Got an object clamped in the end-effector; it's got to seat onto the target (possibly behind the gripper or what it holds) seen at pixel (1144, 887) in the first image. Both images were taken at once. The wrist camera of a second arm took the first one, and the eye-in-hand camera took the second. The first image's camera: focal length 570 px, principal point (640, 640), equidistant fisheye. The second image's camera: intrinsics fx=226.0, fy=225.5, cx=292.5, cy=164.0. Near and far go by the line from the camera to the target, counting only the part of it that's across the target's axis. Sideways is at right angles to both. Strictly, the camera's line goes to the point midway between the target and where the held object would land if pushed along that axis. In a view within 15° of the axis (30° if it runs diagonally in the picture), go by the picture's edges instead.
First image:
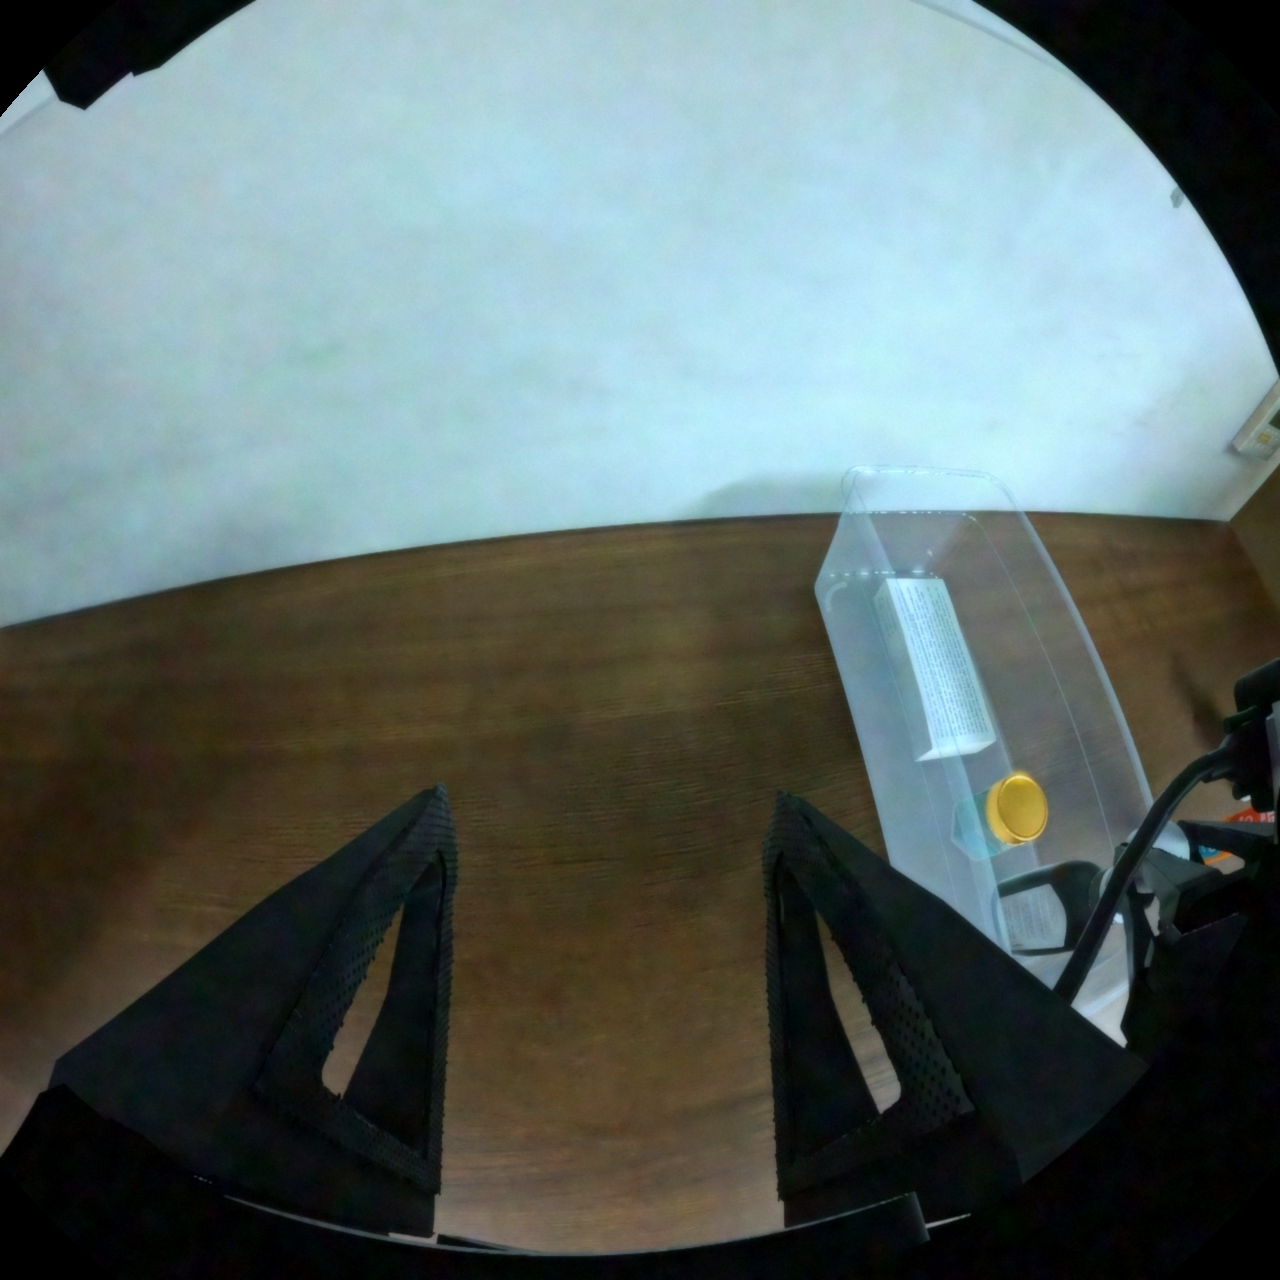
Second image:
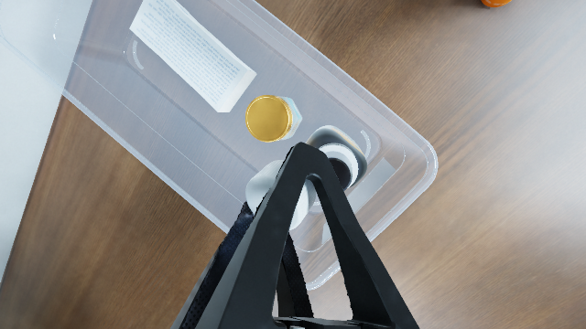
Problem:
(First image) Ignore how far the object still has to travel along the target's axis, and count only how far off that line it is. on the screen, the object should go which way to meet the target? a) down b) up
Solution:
a
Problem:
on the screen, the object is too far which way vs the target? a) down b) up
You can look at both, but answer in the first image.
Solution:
b
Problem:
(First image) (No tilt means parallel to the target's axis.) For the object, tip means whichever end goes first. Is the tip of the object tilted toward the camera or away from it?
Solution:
away
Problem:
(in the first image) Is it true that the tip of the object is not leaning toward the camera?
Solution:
Yes
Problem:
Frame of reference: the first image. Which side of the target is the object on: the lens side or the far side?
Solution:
the lens side
